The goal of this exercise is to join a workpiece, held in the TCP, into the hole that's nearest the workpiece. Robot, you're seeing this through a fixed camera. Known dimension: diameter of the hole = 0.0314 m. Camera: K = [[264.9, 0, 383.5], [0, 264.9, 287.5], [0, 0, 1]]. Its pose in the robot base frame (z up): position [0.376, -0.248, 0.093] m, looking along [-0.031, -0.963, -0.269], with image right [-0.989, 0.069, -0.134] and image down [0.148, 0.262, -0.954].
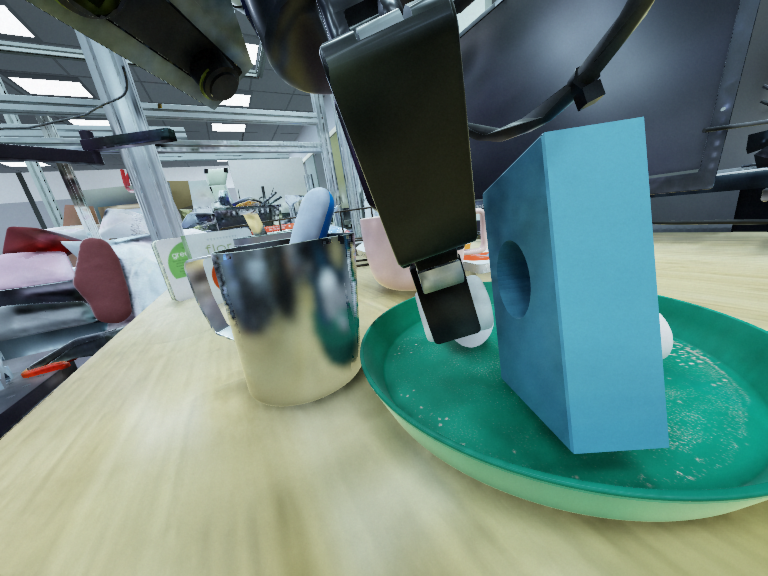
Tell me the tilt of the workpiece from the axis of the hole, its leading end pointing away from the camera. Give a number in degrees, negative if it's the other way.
-3

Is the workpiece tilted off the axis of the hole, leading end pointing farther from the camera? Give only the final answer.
no

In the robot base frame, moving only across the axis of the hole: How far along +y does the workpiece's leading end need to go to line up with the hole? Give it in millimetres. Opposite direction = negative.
+21.8

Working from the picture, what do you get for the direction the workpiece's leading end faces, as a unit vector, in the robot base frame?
[-0.98, 0.11, 0.16]

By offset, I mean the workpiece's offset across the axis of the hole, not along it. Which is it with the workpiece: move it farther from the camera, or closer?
Move it closer to the camera, 25.9 mm.

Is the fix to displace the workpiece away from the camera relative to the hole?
No

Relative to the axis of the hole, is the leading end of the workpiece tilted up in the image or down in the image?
up

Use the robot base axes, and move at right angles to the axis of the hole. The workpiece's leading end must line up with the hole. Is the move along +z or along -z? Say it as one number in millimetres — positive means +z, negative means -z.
+15.8

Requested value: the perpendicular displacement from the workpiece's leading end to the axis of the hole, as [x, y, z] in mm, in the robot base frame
[2.4, 21.8, 15.8]

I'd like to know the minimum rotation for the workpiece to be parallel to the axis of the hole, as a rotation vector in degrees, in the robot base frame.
[-1, -9, 0]
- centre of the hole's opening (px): (511, 279)
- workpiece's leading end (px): (484, 300)
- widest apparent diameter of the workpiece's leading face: 56 px
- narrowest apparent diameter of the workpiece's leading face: 13 px
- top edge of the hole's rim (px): (505, 241)
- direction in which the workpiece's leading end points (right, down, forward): [0.96, -0.27, -0.12]
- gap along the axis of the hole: 4.3 mm
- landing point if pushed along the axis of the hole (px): (493, 299)
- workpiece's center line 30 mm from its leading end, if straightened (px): (424, 307)
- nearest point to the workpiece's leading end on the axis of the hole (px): (500, 281)
